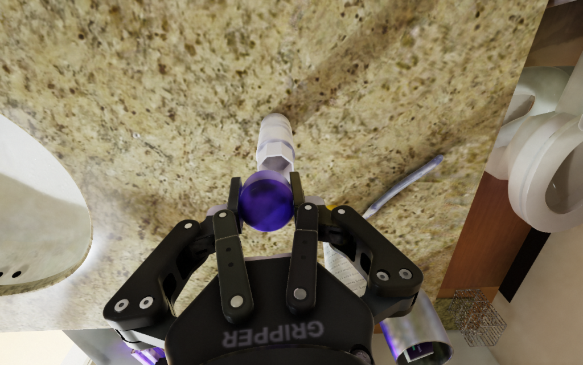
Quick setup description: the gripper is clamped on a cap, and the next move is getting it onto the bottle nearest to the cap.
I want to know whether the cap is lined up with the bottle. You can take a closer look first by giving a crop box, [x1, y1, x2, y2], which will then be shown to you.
[210, 130, 320, 240]
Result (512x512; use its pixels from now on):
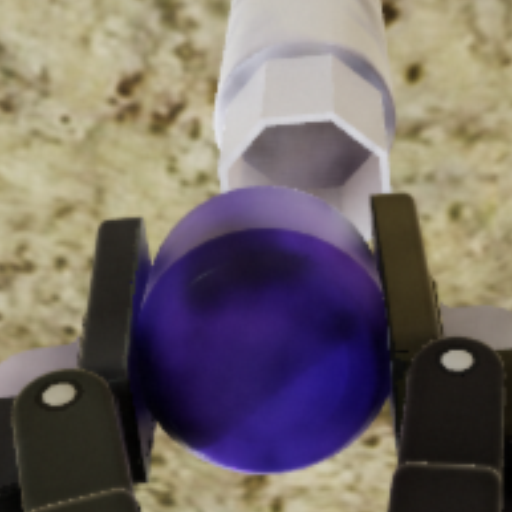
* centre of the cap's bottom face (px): [265, 294]
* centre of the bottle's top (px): [306, 191]
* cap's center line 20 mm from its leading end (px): [262, 338]
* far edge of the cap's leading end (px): [261, 400]
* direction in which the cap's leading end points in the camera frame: [-0.06, -0.28, 0.96]
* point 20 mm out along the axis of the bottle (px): [305, 249]
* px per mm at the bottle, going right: 5.8
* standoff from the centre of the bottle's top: 2.58 cm
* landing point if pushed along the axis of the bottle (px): [270, 216]
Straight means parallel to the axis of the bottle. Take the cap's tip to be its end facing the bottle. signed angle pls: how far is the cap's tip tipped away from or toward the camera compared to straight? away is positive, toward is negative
+14°
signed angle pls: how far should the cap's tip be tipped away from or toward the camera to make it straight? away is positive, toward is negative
-14°
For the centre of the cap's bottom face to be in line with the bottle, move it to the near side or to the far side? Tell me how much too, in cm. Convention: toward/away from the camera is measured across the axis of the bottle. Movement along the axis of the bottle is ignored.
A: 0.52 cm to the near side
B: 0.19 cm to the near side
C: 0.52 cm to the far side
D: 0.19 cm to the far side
A
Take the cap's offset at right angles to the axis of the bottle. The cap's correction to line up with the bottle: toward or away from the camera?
Toward
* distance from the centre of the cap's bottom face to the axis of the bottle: 0.79 cm
